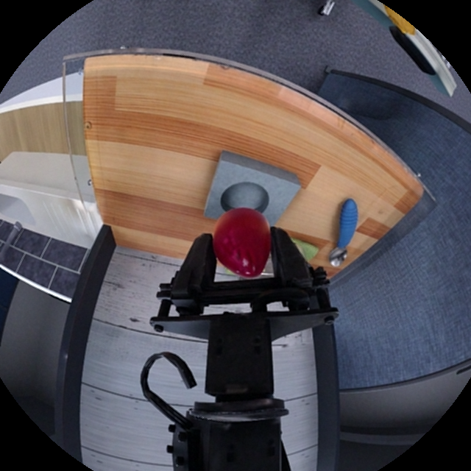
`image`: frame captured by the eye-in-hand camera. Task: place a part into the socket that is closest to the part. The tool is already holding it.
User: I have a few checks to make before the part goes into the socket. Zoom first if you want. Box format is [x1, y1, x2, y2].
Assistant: [160, 180, 330, 350]
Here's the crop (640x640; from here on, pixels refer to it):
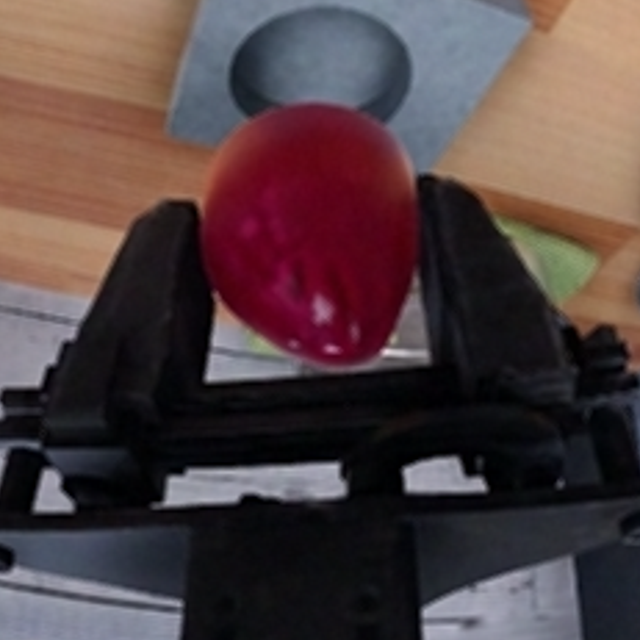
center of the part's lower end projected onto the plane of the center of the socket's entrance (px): [307, 83]
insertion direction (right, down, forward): [0.00, -0.77, 0.63]
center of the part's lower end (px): [310, 193]
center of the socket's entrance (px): [321, 81]
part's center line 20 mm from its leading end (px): [310, 255]
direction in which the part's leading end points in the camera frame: [0.03, -0.57, 0.82]
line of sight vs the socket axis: 41 degrees
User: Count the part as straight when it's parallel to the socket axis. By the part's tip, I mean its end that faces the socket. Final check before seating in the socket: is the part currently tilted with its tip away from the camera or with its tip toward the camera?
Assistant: It is tilted with its tip 16° away from the camera.
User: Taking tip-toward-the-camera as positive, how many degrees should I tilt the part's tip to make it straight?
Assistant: 16 degrees
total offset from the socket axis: 3 mm
